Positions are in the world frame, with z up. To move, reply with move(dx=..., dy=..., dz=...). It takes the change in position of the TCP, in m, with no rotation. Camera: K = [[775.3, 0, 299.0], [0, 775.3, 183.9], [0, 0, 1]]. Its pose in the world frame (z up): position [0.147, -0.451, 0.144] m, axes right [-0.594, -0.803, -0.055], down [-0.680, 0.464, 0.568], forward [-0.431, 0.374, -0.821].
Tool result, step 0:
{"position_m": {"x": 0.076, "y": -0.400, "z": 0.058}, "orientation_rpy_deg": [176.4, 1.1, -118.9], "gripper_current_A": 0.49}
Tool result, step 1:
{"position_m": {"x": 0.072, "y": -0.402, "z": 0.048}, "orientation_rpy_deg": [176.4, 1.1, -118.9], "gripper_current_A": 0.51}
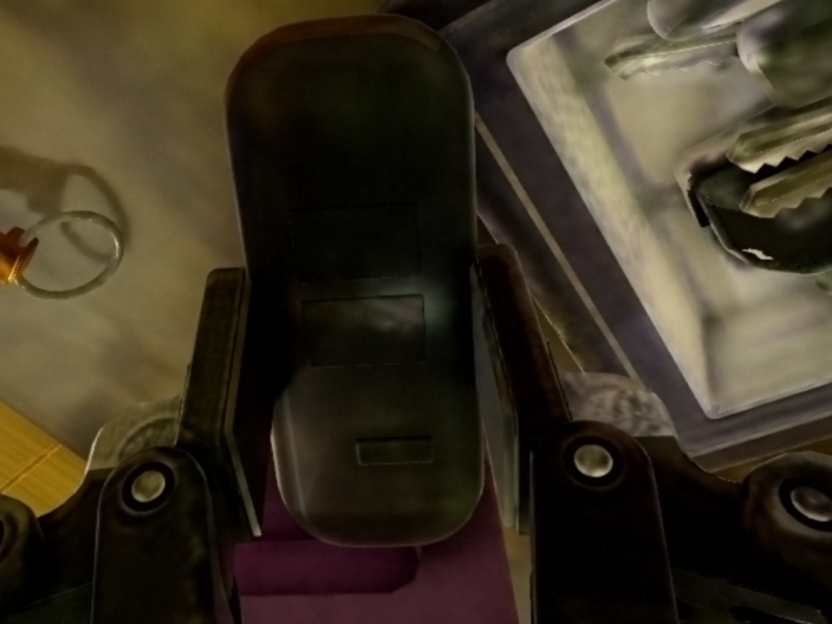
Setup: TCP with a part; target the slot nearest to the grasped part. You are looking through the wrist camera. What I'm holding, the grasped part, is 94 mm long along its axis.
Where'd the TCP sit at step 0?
{"x": 0.076, "y": -0.400, "z": 0.058}
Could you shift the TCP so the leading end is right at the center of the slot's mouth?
move(dx=0.005, dy=0.014, dz=0.001)
